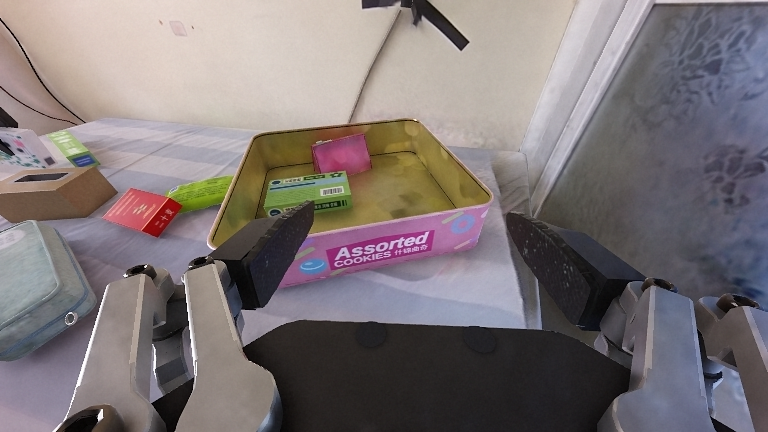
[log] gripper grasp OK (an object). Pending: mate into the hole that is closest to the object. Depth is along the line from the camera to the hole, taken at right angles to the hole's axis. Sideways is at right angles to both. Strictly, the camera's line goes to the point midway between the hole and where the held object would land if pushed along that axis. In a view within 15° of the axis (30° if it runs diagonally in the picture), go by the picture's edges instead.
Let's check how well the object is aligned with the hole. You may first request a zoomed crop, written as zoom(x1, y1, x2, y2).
zoom(0, 80, 140, 220)
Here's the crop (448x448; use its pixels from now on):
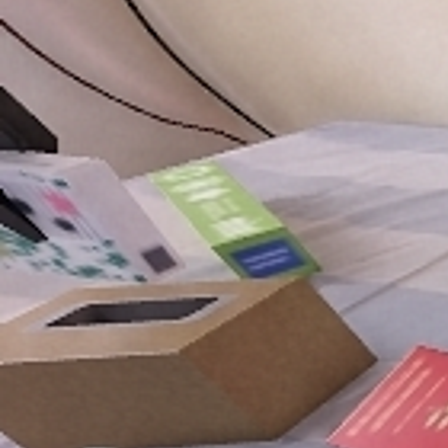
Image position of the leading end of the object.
(100, 270)
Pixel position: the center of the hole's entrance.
(133, 311)
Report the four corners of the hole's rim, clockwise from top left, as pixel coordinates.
(38, 328), (85, 304), (223, 296), (183, 319)
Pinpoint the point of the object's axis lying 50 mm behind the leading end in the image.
(3, 157)
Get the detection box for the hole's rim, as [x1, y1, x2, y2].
[38, 296, 223, 328]
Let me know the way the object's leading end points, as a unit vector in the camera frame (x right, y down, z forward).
[-0.14, 0.76, 0.63]
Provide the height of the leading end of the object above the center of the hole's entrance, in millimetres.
21 mm
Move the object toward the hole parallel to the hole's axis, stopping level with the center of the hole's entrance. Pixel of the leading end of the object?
(144, 310)
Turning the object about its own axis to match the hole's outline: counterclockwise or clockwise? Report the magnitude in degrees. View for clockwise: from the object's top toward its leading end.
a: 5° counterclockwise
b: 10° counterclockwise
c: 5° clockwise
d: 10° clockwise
a
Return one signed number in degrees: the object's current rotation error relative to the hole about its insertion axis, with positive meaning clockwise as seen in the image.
5
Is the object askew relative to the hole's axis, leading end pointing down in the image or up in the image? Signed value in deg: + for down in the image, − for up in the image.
6
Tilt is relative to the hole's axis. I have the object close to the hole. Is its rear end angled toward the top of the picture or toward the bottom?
Top
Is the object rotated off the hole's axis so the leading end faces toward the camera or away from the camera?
away
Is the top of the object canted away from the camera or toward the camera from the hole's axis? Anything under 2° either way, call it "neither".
toward
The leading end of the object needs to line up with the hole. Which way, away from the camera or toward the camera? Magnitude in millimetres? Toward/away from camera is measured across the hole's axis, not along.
Unclear from this view: probably between 6 mm toward and 10 mm away. A closer look or another angle would help.
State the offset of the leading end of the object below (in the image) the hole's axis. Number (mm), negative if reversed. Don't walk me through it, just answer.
-3
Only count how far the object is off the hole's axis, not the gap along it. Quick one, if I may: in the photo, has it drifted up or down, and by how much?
Up, 3 mm
